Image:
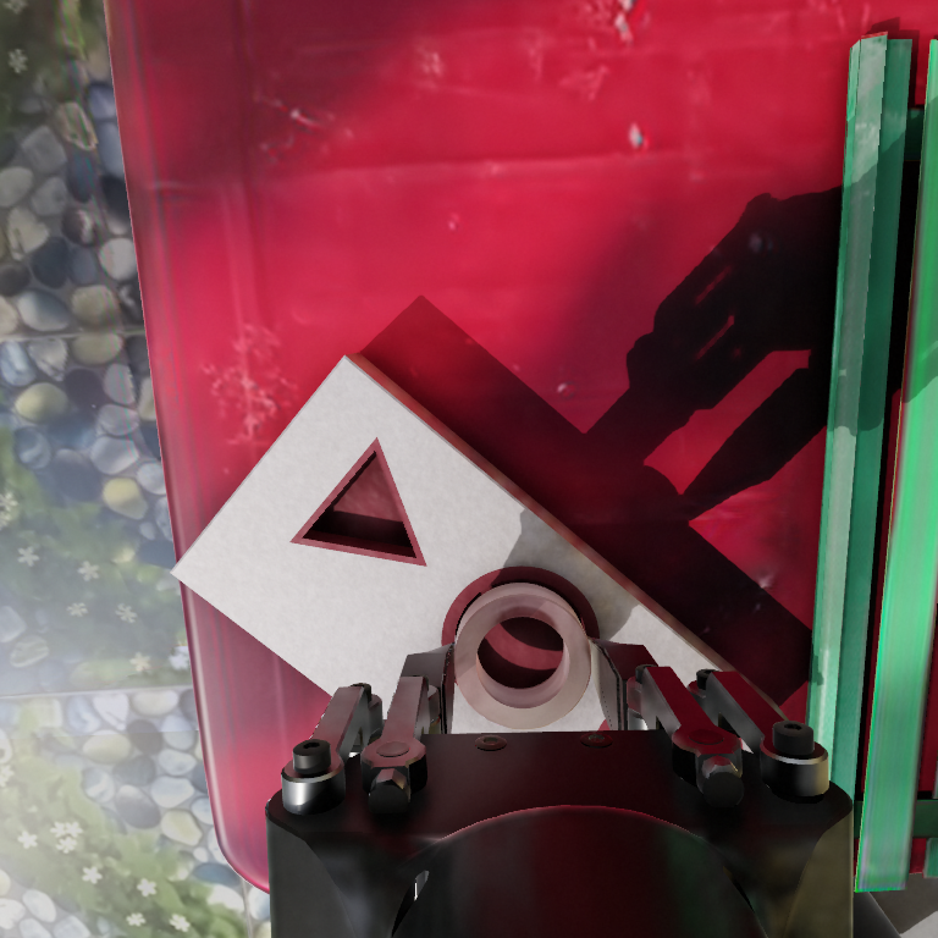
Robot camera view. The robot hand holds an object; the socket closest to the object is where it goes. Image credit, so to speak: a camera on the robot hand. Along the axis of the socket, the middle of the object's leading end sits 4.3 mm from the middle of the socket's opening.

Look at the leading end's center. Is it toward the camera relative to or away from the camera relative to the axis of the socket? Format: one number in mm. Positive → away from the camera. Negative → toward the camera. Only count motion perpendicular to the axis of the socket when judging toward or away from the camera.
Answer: 0
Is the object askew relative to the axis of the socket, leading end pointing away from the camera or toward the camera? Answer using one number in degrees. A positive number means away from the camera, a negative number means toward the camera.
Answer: +7.4
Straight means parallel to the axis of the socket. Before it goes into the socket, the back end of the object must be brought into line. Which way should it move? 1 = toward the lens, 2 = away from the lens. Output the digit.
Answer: 2
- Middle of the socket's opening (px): [520, 641]
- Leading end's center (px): [520, 646]
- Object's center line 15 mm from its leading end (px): [522, 661]
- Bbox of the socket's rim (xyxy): [455, 579, 585, 701]
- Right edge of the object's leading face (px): [584, 637]
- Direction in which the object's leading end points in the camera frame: [0.02, -0.06, 1.00]
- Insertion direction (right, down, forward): [0.01, -0.19, 0.98]
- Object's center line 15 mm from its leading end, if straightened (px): [523, 667]
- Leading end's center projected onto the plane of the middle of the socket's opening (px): [519, 640]
